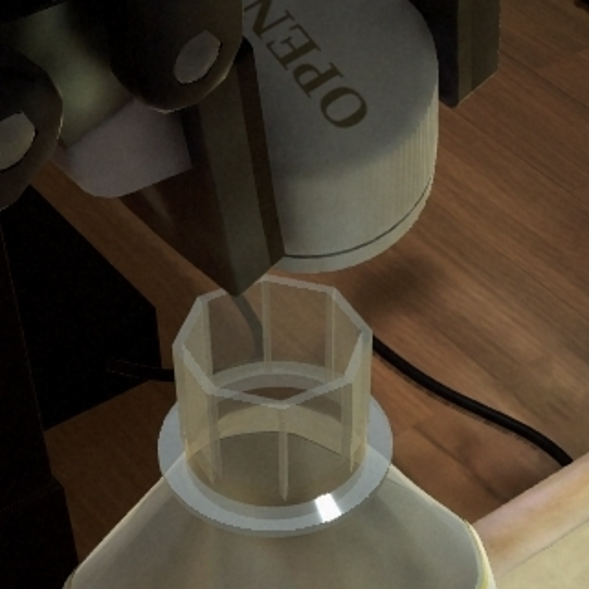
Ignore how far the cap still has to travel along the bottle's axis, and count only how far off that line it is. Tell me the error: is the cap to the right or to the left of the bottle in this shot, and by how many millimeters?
To the right, 5 millimeters

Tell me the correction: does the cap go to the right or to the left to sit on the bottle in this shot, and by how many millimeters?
To the left, 5 millimeters

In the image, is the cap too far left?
No

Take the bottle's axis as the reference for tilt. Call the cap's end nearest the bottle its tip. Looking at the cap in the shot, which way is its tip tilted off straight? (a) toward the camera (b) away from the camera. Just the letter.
b

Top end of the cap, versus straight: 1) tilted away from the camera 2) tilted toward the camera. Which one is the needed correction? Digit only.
1

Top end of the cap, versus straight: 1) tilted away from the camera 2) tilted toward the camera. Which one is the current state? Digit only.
2

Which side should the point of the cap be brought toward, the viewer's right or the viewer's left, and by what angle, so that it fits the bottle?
The viewer's left, 2.2°

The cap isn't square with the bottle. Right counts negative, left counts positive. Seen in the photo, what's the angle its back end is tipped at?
2.2°

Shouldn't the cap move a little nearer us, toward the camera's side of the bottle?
Yes

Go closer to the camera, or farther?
Closer.

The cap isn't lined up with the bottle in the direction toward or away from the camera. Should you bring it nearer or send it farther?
Nearer
